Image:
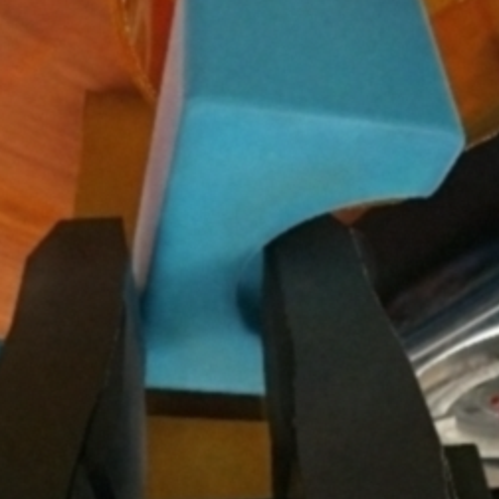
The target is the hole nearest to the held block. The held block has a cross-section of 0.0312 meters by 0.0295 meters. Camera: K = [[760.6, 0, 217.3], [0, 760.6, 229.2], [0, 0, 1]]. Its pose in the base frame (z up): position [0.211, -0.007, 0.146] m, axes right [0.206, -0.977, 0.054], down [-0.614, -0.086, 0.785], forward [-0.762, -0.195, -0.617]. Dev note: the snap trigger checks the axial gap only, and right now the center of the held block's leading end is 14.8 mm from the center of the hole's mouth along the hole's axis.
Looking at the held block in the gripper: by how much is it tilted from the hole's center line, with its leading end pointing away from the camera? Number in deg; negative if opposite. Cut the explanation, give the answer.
1
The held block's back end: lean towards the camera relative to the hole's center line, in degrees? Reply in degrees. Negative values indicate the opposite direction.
1
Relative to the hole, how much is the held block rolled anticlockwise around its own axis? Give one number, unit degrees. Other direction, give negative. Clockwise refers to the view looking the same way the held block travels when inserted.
-1
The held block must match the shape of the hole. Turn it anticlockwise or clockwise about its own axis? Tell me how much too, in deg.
1° anticlockwise
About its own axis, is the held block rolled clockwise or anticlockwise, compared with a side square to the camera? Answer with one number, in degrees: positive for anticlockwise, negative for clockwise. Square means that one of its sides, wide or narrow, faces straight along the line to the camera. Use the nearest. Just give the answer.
18
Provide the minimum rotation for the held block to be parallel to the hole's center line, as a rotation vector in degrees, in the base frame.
[0, 0, -1]
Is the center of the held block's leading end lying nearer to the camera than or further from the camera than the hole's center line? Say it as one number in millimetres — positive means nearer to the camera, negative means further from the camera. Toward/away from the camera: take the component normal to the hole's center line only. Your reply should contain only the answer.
4
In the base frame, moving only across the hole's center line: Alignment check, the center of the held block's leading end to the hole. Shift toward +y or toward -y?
-y
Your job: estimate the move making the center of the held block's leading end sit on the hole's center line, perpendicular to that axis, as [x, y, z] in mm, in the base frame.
[0.0, -1.1, -3.4]
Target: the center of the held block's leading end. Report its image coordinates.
(215, 319)
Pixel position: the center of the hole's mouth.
(204, 344)
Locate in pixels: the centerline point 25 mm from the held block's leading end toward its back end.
(245, 235)
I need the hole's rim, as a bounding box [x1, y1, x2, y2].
[117, 271, 293, 423]
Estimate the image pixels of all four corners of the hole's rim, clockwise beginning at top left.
(123, 271), (278, 285), (293, 423), (117, 414)
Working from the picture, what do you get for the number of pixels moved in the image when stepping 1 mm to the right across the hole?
5.1
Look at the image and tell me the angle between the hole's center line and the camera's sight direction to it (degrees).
32
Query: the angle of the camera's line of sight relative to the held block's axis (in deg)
33
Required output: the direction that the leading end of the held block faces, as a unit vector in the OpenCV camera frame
[-0.19, 0.61, 0.77]
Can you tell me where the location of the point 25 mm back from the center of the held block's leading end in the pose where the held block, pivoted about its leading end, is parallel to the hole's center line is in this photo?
(248, 234)
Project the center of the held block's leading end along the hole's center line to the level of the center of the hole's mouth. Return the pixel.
(200, 358)
